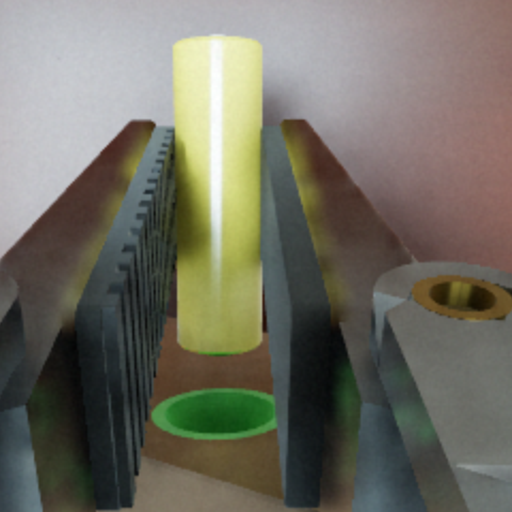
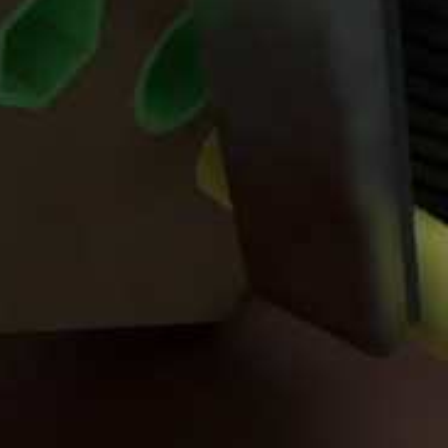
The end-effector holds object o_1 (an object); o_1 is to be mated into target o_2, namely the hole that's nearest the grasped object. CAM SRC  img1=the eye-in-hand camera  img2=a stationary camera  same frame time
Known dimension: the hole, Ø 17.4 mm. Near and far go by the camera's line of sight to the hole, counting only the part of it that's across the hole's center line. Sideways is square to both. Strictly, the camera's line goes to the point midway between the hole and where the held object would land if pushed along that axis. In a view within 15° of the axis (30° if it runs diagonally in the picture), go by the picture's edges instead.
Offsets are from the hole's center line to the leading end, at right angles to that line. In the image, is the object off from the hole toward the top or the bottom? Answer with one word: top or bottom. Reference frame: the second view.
bottom

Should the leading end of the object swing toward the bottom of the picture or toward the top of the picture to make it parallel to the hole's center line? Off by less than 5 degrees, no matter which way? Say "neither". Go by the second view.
neither

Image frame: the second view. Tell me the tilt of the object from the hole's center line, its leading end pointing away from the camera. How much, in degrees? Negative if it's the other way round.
0

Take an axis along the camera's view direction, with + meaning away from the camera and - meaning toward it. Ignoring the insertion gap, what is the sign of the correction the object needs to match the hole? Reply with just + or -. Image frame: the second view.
-
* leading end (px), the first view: (220, 352)
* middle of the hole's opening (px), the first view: (220, 411)
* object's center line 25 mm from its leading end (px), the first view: (218, 203)
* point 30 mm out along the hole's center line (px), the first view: (215, 220)
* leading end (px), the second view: (221, 141)
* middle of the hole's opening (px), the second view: (187, 66)
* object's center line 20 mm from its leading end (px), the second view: (339, 220)
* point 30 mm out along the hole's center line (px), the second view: (371, 179)
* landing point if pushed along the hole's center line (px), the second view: (183, 117)
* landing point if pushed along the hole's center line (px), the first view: (221, 391)
